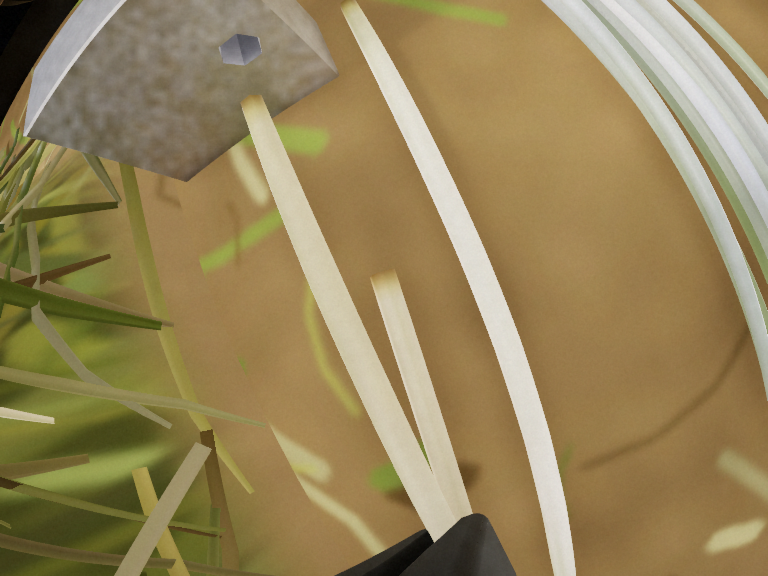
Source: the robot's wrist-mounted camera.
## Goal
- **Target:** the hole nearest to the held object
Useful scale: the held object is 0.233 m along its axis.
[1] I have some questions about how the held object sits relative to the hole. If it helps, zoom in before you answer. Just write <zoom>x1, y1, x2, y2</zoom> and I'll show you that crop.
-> <zoom>150, 0, 440, 290</zoom>
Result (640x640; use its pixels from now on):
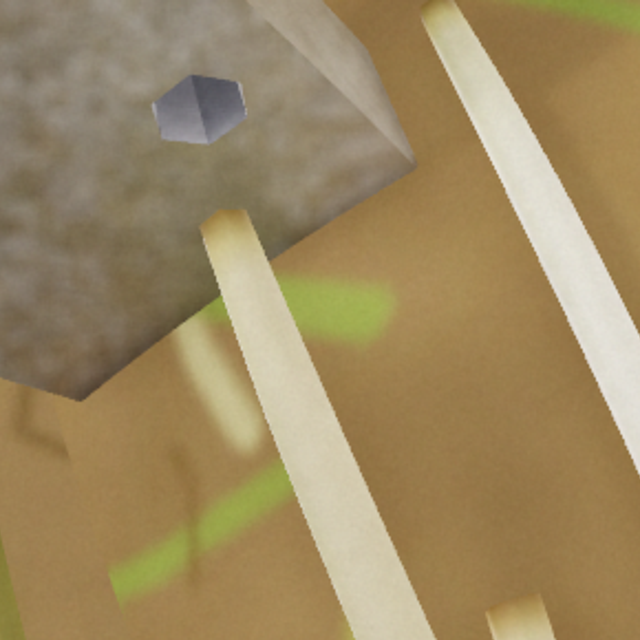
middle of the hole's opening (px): (200, 110)
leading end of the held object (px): (224, 225)
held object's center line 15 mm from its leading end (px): (290, 380)
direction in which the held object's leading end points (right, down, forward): [-0.44, -0.89, 0.11]
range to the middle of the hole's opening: 7.5 cm
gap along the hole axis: 11.3 mm
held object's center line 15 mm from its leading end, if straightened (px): (268, 386)
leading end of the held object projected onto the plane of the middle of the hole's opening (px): (199, 129)
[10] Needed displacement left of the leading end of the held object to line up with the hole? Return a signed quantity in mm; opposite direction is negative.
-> -0.4
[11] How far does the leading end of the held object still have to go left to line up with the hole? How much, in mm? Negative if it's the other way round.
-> -0.4
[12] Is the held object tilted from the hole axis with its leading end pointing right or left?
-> left
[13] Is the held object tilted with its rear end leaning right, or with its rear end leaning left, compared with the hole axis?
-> right
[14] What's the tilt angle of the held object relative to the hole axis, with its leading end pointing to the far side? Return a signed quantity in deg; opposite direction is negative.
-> -1.0
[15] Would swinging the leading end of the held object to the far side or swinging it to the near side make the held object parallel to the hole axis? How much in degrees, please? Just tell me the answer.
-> far side, 1.0°
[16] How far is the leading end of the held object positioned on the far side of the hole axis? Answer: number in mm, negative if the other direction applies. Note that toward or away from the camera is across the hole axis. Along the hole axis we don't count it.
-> 2.1
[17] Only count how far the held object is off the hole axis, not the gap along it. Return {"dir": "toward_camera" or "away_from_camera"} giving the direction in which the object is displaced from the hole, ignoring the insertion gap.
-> {"dir": "away_from_camera"}
